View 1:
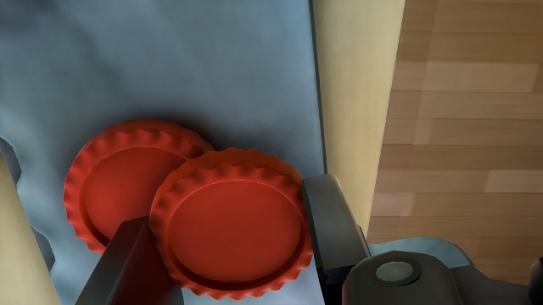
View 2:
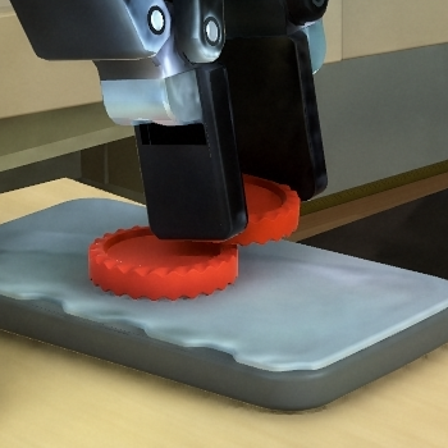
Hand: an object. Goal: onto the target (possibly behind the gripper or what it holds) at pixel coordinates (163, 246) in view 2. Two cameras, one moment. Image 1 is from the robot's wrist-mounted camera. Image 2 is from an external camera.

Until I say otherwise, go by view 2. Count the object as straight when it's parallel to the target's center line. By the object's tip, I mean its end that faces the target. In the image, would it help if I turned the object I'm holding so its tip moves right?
Yes
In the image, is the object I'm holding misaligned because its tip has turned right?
No
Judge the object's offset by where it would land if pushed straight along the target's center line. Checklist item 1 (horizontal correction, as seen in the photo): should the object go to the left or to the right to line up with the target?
Left
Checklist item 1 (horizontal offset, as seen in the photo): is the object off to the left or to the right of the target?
Right
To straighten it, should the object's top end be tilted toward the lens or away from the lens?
Away from the lens, 2.1 degrees.
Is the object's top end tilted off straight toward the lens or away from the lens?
Toward the lens, 2.1 degrees.
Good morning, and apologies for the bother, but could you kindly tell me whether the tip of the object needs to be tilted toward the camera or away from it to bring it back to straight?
Toward
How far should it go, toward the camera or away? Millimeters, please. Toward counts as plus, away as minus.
+10.4 mm
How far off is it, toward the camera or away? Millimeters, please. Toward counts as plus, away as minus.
-10.4 mm
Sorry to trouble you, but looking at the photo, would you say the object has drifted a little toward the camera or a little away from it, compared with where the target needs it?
away
